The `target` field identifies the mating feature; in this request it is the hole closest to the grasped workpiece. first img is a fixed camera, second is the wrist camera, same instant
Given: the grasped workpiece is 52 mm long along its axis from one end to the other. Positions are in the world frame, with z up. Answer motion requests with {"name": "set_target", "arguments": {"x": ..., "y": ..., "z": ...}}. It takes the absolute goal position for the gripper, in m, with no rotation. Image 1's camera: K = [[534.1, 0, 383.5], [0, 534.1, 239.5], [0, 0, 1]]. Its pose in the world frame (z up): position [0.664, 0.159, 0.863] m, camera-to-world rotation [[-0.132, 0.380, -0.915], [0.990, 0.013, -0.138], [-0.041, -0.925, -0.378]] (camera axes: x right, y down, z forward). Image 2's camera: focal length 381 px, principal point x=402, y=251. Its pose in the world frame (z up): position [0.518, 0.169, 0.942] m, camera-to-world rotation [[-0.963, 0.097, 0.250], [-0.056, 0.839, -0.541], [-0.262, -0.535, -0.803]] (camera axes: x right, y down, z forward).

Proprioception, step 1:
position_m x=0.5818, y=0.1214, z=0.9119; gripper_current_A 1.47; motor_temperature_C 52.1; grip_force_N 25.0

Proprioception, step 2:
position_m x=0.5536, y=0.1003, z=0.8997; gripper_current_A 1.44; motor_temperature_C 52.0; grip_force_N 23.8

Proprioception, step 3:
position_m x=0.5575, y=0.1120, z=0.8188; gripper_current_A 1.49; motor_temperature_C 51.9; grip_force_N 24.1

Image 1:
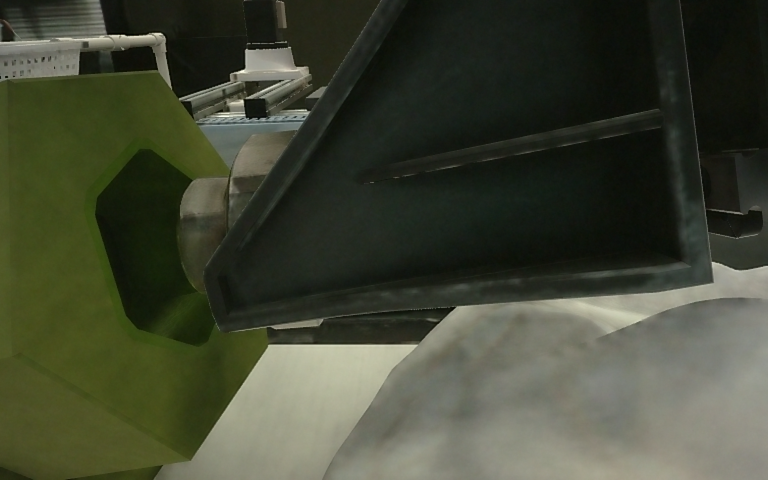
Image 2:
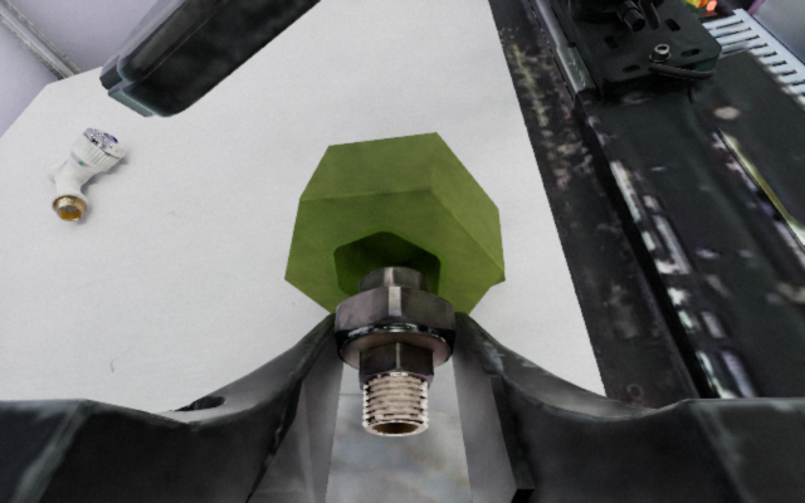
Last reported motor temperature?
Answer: 51.9 C
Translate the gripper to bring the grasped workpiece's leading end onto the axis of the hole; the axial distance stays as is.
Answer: {"name": "set_target", "arguments": {"x": 0.5613, "y": 0.1119, "z": 0.8192}}
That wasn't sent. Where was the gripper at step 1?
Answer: x=0.5818, y=0.1214, z=0.9119
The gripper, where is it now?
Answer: x=0.5575, y=0.1120, z=0.8188
